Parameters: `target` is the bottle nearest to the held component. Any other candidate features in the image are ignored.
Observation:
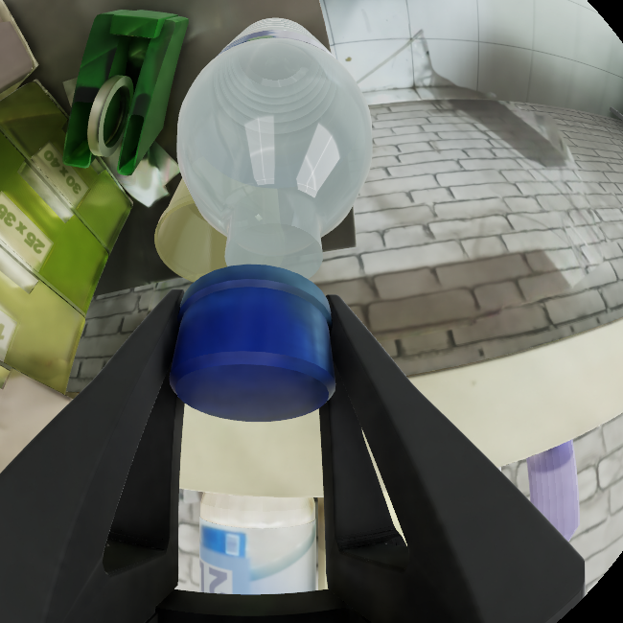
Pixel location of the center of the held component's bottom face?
(255, 319)

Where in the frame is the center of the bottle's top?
(273, 259)

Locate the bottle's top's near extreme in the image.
(276, 223)

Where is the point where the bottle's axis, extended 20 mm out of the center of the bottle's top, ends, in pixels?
(273, 327)

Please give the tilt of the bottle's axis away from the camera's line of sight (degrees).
49 degrees

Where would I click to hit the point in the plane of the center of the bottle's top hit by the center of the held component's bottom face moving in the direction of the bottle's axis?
(257, 263)

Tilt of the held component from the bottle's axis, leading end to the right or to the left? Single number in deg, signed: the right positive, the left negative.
0

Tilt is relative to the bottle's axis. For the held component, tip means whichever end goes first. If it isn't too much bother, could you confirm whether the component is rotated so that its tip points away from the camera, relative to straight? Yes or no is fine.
Yes

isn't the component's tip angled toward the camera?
no

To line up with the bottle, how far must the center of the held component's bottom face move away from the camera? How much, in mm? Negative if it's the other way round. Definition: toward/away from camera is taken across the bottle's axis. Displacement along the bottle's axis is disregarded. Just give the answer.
-1.5

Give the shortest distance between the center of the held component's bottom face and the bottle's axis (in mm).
4.6 mm
